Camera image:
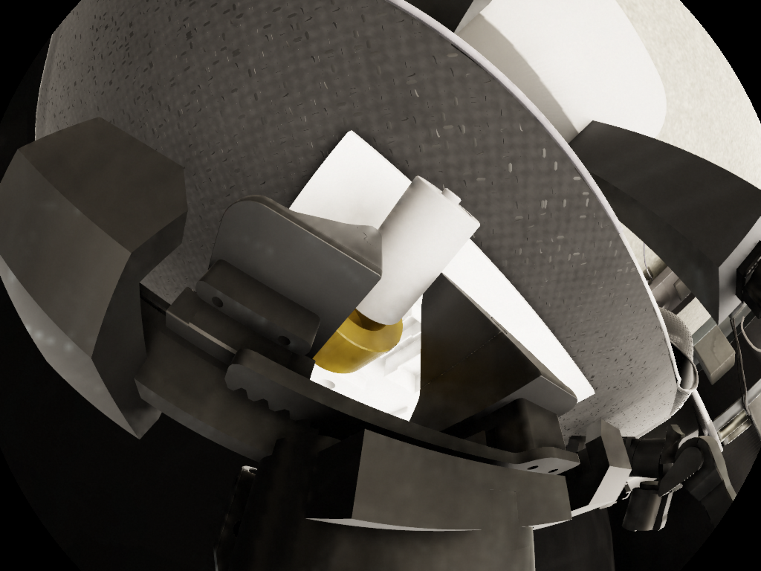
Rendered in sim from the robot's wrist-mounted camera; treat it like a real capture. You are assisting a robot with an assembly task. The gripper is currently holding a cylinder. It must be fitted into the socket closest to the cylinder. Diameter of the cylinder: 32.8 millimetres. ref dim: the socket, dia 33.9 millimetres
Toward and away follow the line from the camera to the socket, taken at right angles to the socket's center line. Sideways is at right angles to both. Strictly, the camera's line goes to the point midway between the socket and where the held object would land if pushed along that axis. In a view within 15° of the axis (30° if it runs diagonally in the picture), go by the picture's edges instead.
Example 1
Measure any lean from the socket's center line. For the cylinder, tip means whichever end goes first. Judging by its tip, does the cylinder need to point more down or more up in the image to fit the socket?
up
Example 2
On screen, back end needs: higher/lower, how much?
Lower, 11°
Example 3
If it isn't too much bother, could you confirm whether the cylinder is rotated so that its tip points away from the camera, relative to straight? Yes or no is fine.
No
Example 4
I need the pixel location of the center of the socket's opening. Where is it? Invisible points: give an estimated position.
[362, 299]
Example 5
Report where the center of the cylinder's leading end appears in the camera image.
[371, 299]
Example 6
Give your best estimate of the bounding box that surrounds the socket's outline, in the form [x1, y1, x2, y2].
[332, 270, 388, 330]
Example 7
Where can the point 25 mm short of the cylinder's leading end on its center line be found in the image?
[402, 259]
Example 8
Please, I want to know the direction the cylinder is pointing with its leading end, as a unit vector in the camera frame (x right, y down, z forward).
[-0.55, 0.72, 0.42]
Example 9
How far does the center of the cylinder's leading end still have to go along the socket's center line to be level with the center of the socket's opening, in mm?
4.0 mm
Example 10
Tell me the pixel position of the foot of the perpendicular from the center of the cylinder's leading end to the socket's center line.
[367, 295]
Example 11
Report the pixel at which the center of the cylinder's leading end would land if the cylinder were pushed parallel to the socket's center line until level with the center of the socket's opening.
[366, 304]
